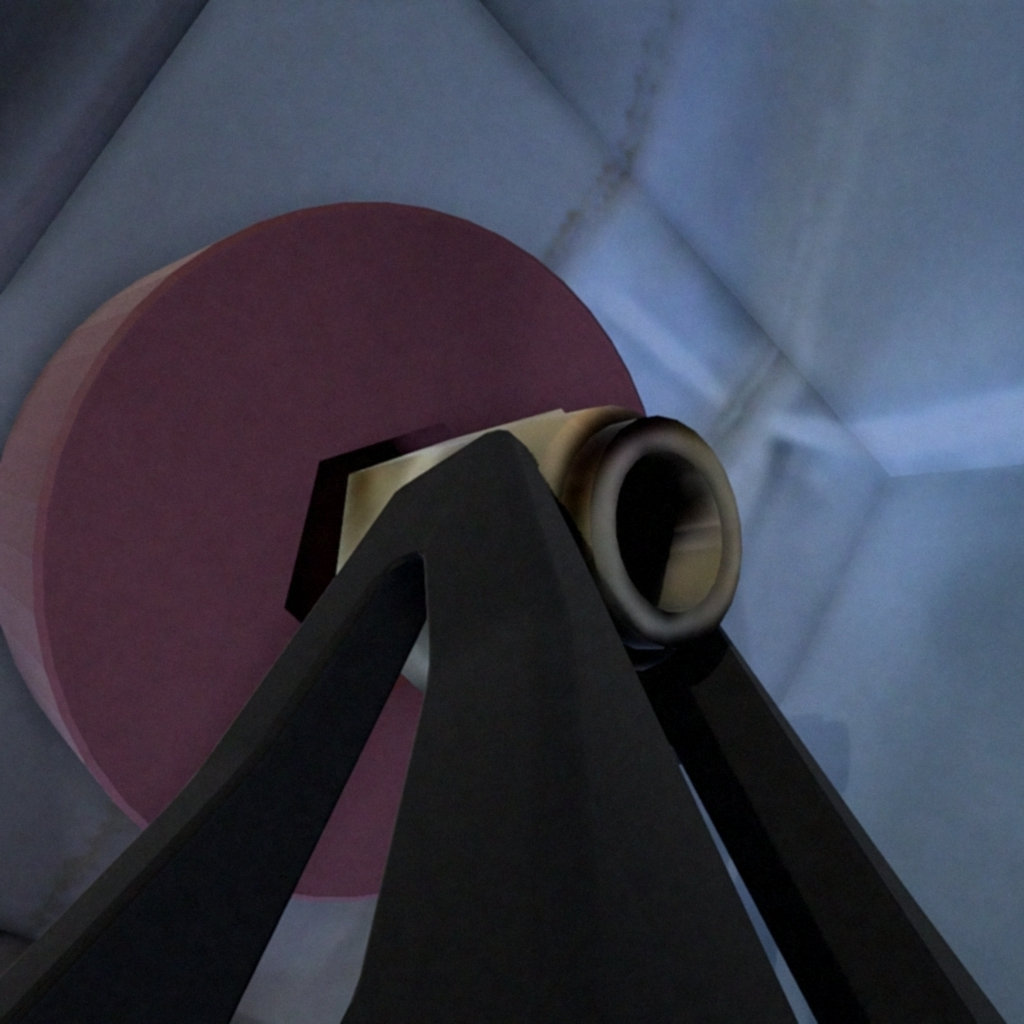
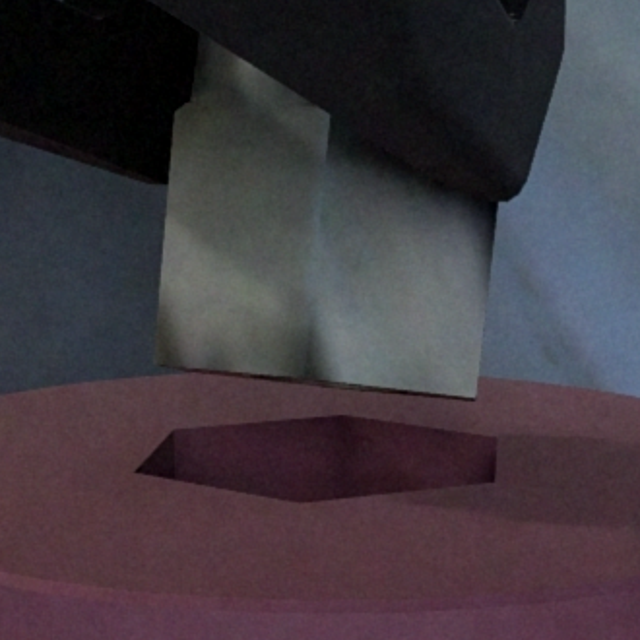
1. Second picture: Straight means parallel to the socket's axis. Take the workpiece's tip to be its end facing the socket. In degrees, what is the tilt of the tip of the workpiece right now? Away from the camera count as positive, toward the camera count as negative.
-11°
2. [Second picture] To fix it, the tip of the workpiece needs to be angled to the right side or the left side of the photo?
It needs to be angled to the right side.
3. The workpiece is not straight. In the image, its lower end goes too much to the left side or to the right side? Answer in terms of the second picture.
left
